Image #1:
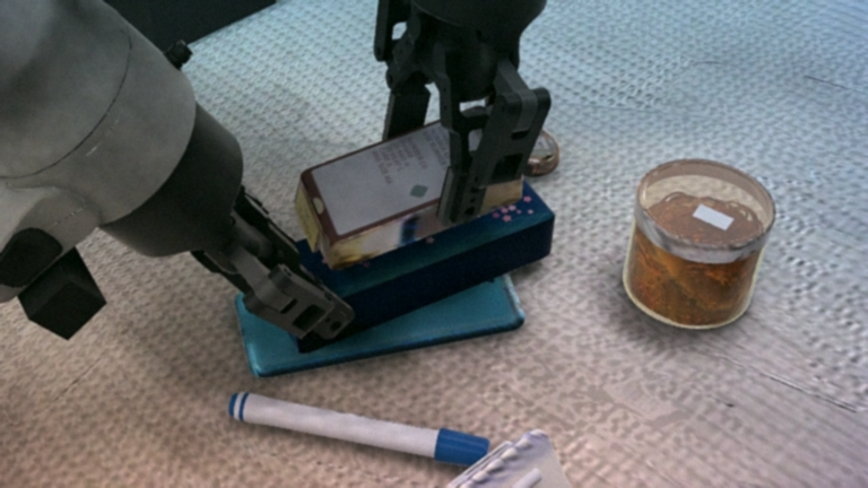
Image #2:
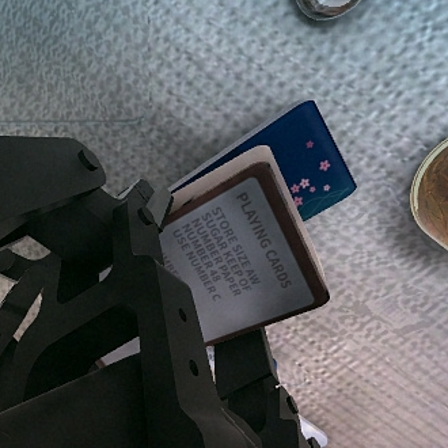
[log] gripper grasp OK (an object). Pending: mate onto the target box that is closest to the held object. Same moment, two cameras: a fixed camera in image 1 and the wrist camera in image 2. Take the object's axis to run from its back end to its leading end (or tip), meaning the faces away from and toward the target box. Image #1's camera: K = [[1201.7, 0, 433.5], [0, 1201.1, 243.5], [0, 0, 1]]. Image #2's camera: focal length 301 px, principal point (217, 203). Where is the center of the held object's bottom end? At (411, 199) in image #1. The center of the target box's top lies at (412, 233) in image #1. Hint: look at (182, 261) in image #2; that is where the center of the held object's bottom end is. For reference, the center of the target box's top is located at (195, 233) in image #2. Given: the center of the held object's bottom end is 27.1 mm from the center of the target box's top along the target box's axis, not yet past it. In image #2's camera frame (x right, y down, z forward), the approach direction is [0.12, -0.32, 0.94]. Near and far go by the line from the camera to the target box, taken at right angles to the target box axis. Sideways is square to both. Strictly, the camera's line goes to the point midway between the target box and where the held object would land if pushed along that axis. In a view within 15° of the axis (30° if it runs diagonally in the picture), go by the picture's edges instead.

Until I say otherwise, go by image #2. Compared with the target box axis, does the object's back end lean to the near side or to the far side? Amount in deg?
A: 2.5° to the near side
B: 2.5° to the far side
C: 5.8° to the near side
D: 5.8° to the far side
D
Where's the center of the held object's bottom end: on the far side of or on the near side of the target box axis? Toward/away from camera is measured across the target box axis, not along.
far side
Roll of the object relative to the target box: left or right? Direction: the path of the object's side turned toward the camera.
right
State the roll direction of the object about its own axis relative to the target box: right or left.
right
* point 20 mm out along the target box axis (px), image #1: (413, 207)
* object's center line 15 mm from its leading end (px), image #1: (410, 180)
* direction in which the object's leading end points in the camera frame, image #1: [0.02, 0.68, 0.74]
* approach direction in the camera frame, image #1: [-0.03, 0.74, 0.67]
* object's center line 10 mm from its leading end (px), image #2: (176, 274)
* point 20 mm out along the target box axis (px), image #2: (187, 250)
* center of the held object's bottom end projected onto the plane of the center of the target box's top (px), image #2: (193, 236)
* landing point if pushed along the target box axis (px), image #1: (410, 235)
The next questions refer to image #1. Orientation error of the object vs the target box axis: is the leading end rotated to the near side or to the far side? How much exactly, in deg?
far side, 5.2°
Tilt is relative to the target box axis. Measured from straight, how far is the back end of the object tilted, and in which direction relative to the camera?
5.2°, toward the camera
